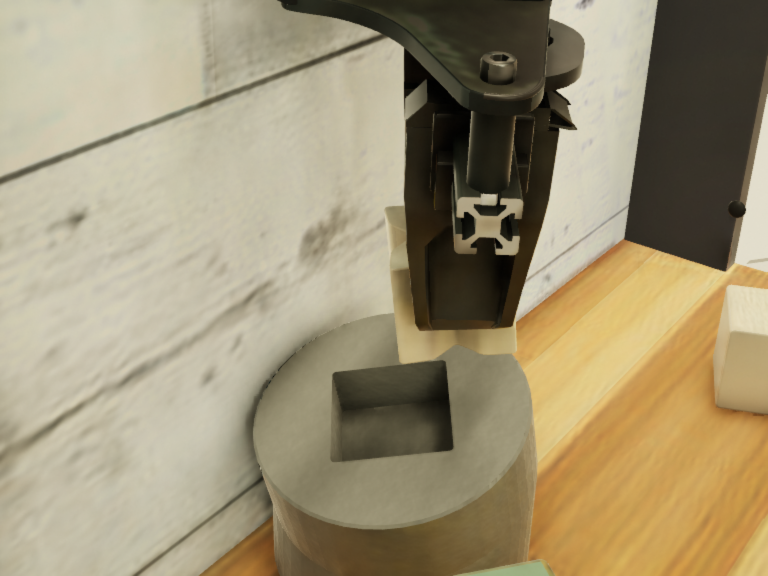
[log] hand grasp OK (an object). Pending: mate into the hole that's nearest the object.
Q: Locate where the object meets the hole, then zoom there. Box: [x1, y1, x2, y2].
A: [240, 136, 680, 576]
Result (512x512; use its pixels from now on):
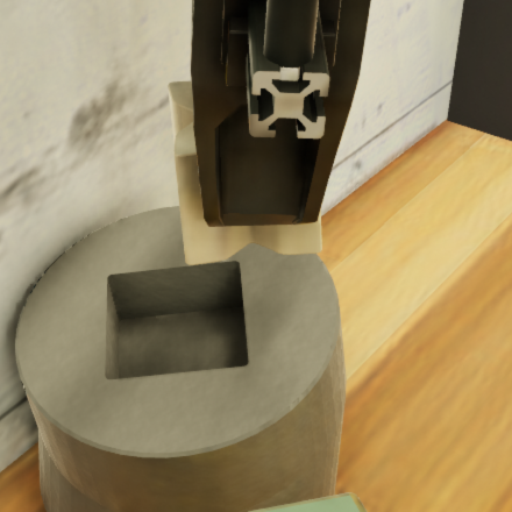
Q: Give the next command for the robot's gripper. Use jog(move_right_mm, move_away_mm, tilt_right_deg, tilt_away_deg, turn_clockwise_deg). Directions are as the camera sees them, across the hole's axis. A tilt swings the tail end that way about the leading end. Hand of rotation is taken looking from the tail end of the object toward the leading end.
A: jog(-17.5, 2.7, -4, -7, 3)
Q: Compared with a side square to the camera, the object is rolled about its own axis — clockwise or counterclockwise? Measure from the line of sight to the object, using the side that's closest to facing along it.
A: counterclockwise
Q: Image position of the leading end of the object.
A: (247, 219)
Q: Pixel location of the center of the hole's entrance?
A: (175, 318)
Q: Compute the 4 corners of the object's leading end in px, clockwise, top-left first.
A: (179, 188), (305, 175), (322, 253), (185, 267)
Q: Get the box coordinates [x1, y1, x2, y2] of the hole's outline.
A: [104, 260, 248, 380]
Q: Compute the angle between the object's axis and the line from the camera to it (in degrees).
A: 52.7
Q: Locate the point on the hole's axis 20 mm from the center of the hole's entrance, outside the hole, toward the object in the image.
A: (160, 250)
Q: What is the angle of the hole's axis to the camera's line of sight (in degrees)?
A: 41.5
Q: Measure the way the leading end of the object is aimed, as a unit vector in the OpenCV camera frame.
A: [0.09, 0.81, 0.58]
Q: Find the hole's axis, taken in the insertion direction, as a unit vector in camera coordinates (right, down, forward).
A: [0.15, 0.72, 0.67]
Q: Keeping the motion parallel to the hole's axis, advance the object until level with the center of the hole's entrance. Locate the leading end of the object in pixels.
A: (262, 312)
